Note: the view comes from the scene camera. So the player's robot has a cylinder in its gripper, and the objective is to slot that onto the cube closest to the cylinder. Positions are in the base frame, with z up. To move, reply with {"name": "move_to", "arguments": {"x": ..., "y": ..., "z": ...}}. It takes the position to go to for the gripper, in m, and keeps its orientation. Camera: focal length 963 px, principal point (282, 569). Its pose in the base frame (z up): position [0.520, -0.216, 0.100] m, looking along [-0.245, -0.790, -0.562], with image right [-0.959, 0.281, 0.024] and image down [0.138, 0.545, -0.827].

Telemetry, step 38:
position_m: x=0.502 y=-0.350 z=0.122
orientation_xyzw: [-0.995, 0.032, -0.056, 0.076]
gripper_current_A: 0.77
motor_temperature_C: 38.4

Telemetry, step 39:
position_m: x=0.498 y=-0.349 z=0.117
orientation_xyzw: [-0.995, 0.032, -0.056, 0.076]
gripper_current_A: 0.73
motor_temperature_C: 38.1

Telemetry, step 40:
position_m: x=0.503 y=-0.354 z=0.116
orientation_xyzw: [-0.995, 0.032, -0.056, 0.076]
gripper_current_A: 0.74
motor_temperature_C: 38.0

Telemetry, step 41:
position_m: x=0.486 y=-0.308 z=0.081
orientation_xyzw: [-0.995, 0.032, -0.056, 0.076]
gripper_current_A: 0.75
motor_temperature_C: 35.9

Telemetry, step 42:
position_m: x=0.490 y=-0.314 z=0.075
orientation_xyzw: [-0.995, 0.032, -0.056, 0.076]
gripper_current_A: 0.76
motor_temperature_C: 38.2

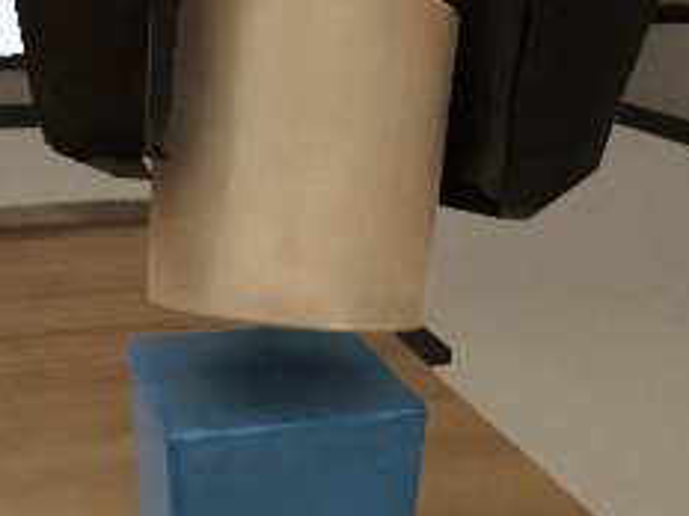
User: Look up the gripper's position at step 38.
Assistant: x=0.502 y=-0.350 z=0.122
